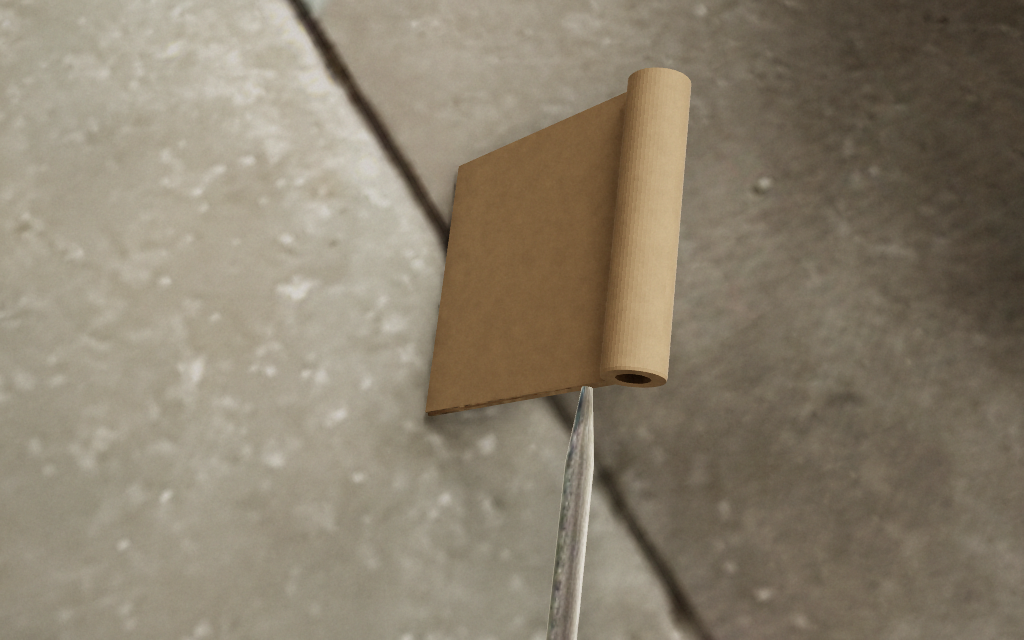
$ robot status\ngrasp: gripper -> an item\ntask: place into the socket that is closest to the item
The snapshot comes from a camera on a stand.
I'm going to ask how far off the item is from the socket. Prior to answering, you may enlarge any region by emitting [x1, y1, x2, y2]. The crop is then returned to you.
[500, 340, 700, 540]
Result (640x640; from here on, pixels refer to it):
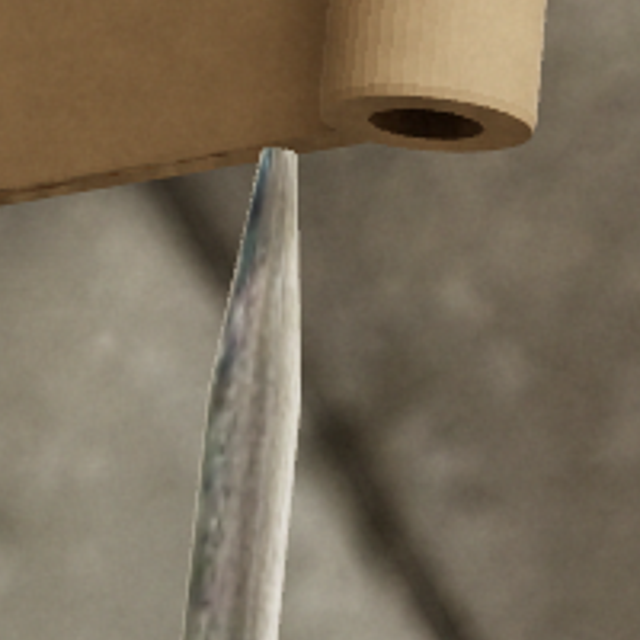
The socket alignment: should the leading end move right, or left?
Right
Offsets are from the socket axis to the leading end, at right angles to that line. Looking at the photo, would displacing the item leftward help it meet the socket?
No
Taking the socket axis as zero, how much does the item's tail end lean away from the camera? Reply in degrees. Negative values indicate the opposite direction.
-1
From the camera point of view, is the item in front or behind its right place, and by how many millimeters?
Behind, 6.1 mm
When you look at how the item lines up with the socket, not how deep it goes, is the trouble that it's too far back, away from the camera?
Yes
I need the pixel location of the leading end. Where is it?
(279, 152)
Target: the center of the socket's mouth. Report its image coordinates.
(426, 124)
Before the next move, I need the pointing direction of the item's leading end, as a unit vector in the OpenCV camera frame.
[0.12, -0.95, 0.30]
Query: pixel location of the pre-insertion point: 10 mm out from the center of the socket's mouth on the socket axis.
(410, 302)
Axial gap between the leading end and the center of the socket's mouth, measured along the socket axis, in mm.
0.9 mm
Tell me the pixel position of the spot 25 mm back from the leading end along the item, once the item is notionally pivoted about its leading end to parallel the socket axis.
(235, 594)
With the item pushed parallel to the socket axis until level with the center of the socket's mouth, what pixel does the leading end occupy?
(280, 137)
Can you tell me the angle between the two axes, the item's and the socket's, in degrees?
1°
